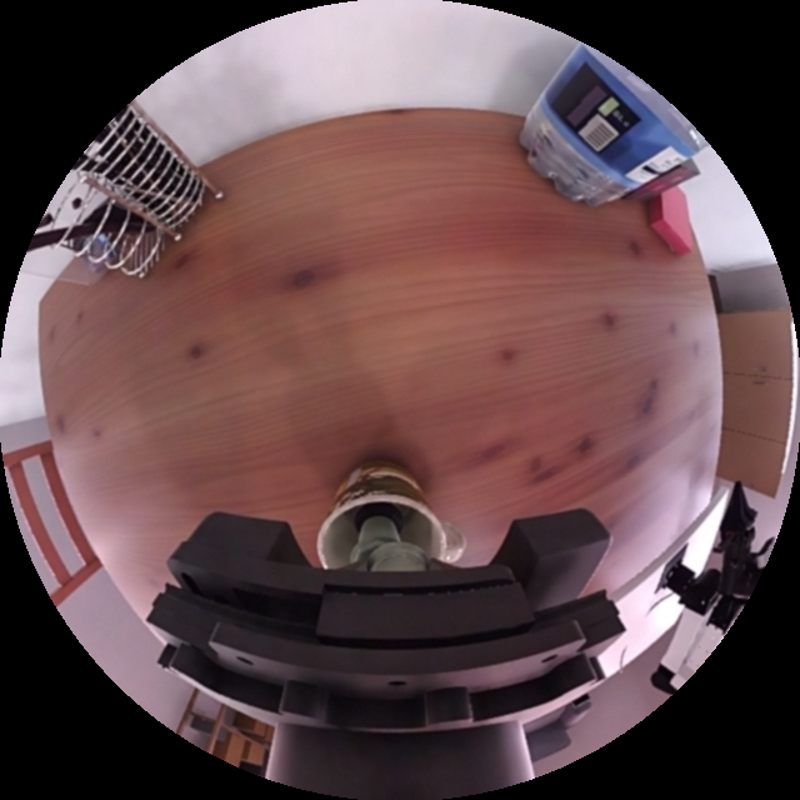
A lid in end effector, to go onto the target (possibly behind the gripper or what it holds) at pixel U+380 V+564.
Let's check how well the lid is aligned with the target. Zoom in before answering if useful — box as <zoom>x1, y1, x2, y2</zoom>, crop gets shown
<zoom>310, 470, 460, 620</zoom>
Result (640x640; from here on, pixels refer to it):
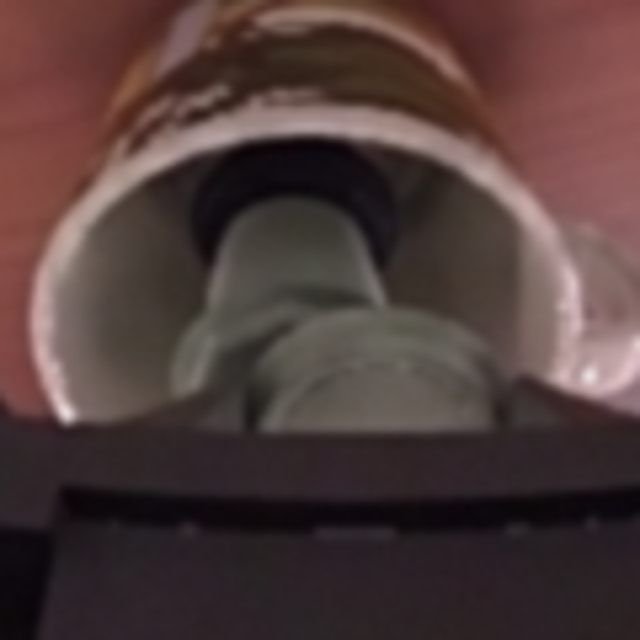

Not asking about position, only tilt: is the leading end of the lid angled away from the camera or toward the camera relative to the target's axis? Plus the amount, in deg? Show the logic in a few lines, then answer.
Leading end at [378, 421]
10 mm back along its center line: [379, 462]
If it were straight, that would be at [385, 471]
The difference has a component of 8.9 px toward the camera
At about 5.44 px/mm, that's 8.9 / 5.44 = 1.6 mm
Its back end leans asin(1.6 / 10) = 9° that way, so its leading end points away from the camera
=> away, 9°

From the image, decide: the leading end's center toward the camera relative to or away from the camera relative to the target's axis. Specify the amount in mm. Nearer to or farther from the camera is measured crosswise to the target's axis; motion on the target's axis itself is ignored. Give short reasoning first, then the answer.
Leading end at [378, 421], target at [300, 401]
Gap along the axis ≈ 7.9 mm
Pushed straight on, it lands at [373, 385]
Its miss has a component of 11.1 px toward the camera
Scale that way ≈ 5.29 px/mm
Offset = 11.1 / 5.29 = 2.1 mm
=> toward, 2.1 mm

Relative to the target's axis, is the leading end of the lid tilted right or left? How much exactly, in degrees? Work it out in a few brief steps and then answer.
Leading end at [378, 421]
10 mm back along its center line: [379, 462]
If it were straight, that would be at [385, 471]
The difference has a component of 5.1 px left
At about 8.1 px/mm, that's 5.1 / 8.1 = 0.6 mm
Its back end leans asin(0.6 / 10) = 3° that way, so its leading end points right
=> right, 3°
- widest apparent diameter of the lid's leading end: 275 px
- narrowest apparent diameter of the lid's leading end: 218 px
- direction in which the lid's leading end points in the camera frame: [-0.02, 0.05, 1.00]
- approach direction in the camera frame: [-0.09, -0.11, 0.99]
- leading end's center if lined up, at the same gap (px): [301, 438]
